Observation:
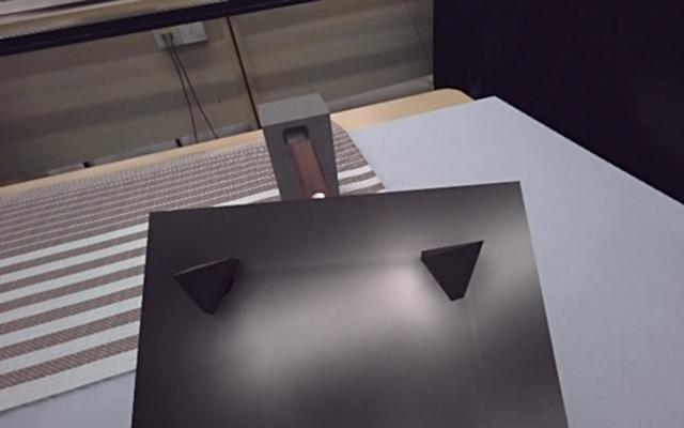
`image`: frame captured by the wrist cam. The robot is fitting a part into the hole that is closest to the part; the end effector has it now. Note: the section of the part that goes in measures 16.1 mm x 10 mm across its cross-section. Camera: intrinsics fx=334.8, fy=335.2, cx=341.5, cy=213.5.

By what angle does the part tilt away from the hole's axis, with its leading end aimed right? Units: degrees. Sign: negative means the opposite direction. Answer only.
1
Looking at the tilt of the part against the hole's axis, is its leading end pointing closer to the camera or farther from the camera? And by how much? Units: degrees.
closer, 1°
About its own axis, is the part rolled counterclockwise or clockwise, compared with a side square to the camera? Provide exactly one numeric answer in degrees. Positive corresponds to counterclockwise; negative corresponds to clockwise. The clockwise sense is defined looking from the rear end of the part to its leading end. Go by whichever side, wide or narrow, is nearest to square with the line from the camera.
-6
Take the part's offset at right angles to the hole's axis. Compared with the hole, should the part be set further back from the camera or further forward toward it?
Further back
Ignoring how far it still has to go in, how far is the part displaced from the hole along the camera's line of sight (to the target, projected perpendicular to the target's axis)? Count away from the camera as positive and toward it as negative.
-4.1 mm
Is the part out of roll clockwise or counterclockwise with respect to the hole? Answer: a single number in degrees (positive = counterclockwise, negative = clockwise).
1
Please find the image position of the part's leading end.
[300, 147]
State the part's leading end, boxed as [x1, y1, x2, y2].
[288, 139, 312, 156]
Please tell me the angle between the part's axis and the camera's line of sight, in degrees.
29°
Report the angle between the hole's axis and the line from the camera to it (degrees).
26°
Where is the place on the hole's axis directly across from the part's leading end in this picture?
[302, 153]
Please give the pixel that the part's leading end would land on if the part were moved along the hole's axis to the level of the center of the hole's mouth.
[294, 129]
